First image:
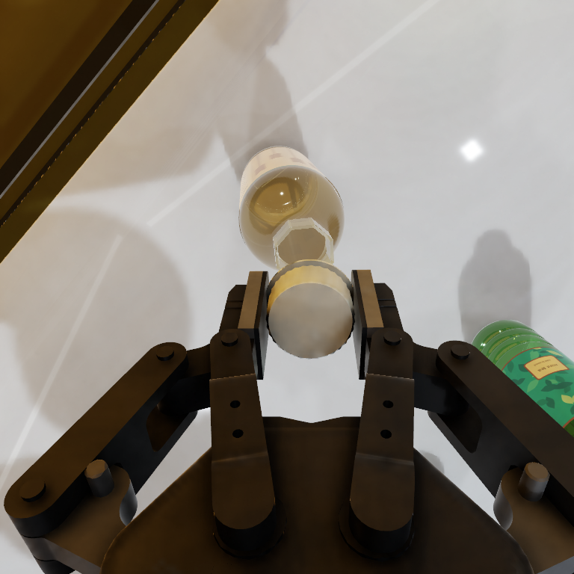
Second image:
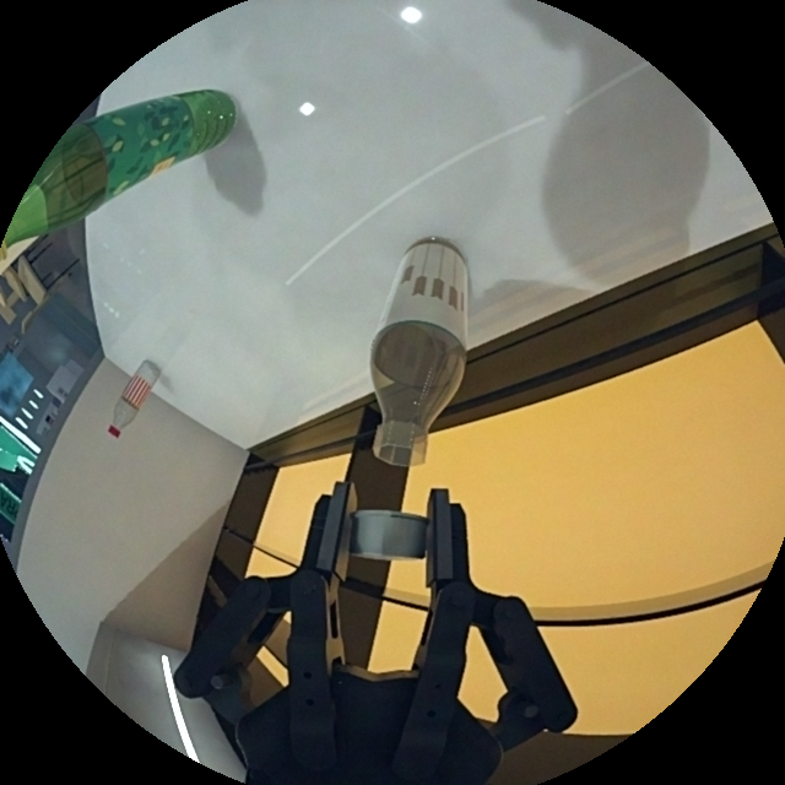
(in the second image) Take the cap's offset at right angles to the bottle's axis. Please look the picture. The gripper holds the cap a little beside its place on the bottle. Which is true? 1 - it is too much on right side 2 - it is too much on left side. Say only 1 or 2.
1
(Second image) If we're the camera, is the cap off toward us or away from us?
toward us
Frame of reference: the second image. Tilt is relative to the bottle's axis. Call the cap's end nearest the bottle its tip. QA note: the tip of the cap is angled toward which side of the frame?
Left
